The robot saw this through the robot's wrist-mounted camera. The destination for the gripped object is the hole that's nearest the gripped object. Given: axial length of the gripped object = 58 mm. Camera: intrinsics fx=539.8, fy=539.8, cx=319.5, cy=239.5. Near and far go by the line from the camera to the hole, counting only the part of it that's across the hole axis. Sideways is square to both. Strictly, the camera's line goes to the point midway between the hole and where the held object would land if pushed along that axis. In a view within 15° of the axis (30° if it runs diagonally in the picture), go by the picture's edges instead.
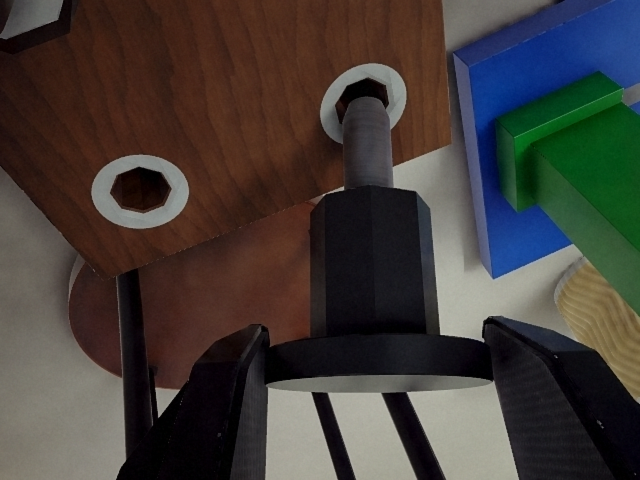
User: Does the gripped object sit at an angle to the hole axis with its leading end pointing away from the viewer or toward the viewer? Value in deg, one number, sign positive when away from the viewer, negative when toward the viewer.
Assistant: -15
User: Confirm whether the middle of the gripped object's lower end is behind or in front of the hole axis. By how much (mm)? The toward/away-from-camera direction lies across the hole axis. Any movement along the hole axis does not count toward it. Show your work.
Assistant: Leading end at (365,105), hole at (363,106)
Gap along the axis ≈ 2.4 mm
Pushed straight in, it lands at (361,100)
Its miss has a component of 6.8 px toward the viewer
Scale that way ≈ 3.73 px/mm
Offset = 6.8 / 3.73 = 1.8 mm
Answer: 1.8 mm in front
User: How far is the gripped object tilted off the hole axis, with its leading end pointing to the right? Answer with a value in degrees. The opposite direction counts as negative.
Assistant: 27
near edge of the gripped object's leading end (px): (356,96)
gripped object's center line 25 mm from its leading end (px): (369,213)
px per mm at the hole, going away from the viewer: 3.7
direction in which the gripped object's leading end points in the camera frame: [-0.01, -0.94, 0.33]
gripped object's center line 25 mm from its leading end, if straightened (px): (412,174)
